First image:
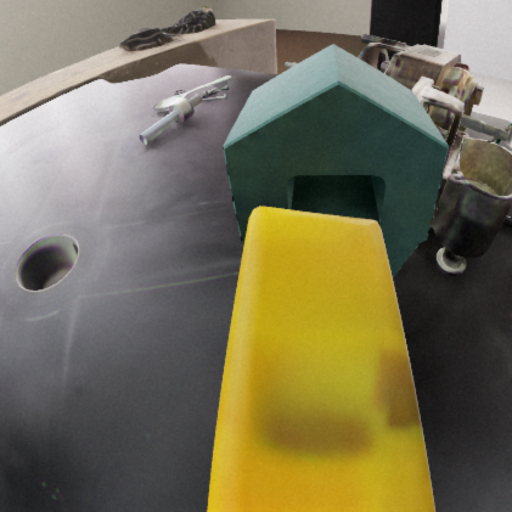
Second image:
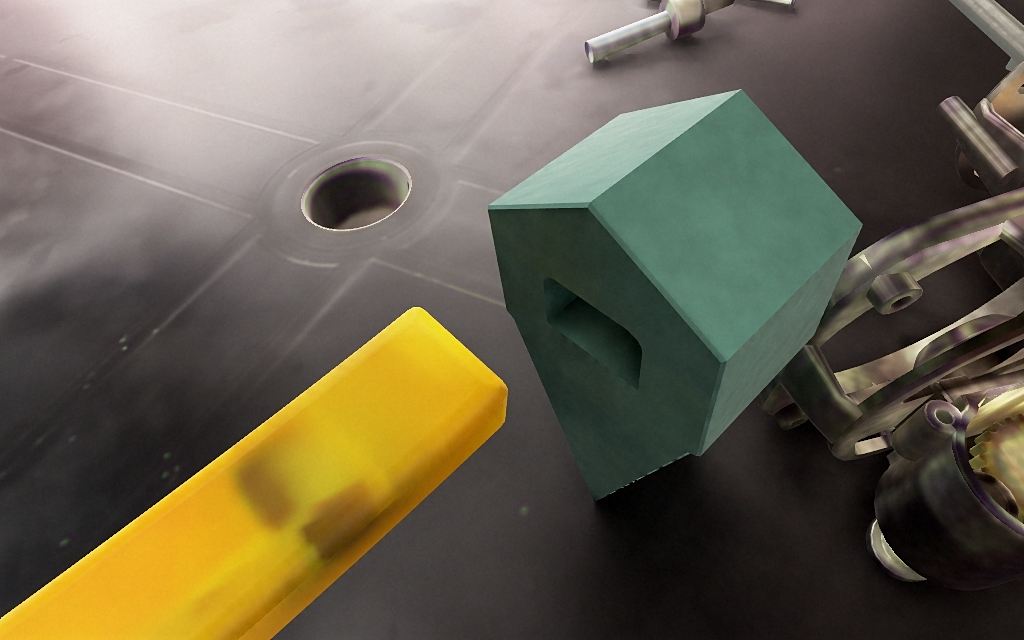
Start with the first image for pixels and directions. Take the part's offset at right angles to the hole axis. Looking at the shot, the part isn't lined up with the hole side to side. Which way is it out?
Left
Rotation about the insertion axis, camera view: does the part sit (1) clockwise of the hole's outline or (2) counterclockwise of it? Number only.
1
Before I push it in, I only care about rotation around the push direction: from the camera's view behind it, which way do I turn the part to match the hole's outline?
Counterclockwise
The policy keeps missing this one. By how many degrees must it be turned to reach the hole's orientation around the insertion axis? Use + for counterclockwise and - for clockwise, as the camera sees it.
11.6°
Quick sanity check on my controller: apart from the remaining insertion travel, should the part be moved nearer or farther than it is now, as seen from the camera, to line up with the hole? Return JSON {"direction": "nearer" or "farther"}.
{"direction": "farther"}
